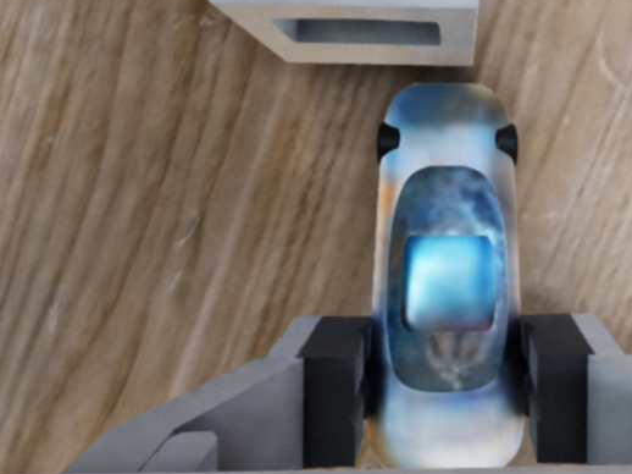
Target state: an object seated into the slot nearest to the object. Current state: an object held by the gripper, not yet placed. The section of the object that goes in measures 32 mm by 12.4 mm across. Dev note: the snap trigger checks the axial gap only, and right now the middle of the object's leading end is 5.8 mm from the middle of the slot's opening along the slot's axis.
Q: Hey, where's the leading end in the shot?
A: (447, 83)

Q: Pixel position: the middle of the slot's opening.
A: (360, 32)

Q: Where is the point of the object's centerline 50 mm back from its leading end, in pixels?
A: (446, 306)

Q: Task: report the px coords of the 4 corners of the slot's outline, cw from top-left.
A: (265, 17), (438, 20), (441, 45), (293, 42)

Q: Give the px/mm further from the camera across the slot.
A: 1.9

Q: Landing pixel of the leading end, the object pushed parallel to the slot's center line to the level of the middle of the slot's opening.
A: (448, 60)

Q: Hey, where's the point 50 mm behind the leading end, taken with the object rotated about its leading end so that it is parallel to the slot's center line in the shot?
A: (441, 300)

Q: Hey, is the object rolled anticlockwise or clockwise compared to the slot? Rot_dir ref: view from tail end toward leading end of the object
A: Clockwise

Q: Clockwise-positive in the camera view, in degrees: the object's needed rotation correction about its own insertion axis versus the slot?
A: -3°

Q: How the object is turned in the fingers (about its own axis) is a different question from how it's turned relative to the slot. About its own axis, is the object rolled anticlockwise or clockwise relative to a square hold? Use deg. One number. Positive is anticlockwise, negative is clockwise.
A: -2

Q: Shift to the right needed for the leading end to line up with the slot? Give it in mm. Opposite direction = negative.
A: -19.9

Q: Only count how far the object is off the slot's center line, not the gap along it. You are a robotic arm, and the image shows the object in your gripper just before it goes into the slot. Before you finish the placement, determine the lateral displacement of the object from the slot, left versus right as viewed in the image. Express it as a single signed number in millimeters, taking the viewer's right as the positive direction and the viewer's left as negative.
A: +19.9 mm

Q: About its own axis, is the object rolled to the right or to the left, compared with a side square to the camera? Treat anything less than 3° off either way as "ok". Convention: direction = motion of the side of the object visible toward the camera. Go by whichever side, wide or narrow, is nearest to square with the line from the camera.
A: ok

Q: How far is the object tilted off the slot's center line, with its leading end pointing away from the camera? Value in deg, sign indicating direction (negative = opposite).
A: 7

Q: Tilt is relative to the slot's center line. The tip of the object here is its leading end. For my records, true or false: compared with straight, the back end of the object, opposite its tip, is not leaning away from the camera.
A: True

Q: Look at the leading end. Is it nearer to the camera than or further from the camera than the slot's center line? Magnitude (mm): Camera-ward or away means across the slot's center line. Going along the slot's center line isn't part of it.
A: Further, 14.7 mm

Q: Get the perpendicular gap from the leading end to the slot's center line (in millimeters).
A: 24.8 mm
